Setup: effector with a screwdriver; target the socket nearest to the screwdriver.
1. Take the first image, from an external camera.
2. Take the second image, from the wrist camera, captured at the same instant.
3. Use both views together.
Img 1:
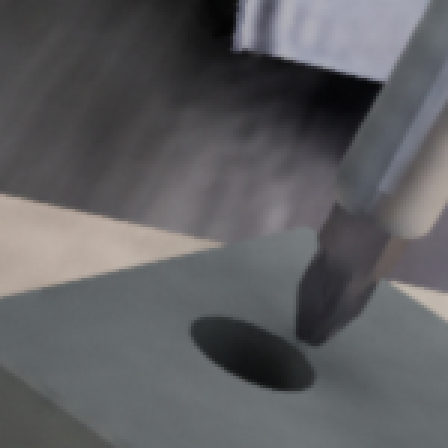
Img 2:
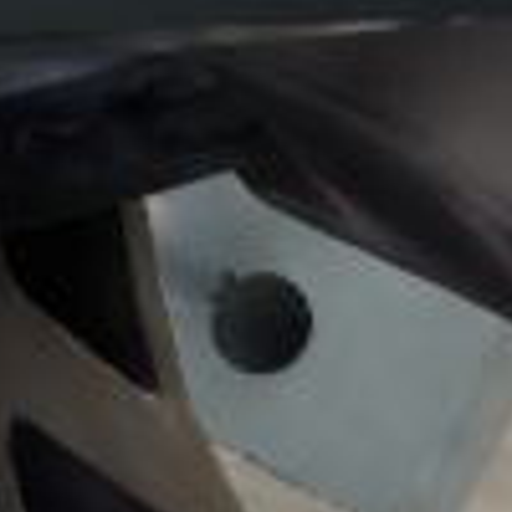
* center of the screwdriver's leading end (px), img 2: (222, 286)
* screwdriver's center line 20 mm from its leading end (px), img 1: (408, 155)
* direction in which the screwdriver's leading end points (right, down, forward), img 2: [0.36, 0.30, 0.88]
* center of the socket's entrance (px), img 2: (261, 323)
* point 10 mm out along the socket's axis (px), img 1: (303, 261)
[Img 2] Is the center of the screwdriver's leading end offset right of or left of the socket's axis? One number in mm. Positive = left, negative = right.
4.2
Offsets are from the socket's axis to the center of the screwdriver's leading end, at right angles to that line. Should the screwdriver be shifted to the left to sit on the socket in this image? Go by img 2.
No
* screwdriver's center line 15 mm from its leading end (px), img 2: (179, 263)
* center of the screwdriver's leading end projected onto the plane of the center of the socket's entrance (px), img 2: (225, 288)
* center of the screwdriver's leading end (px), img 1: (307, 340)
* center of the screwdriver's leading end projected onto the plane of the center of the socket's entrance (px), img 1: (300, 352)
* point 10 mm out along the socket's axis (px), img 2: (241, 310)
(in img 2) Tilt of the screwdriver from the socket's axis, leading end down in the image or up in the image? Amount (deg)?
down, 1 deg
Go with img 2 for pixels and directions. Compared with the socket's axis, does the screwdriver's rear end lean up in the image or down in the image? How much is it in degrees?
up, 1 deg
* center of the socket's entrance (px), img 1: (253, 353)
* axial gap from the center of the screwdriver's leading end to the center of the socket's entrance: 1.3 mm
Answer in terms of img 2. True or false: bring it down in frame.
True
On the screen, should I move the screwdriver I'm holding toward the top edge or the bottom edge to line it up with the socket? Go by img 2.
bottom
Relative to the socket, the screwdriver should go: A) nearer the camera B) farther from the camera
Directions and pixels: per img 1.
A
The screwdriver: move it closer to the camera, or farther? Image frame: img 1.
Closer
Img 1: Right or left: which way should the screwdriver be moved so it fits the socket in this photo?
left
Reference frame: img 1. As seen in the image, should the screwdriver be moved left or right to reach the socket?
Left
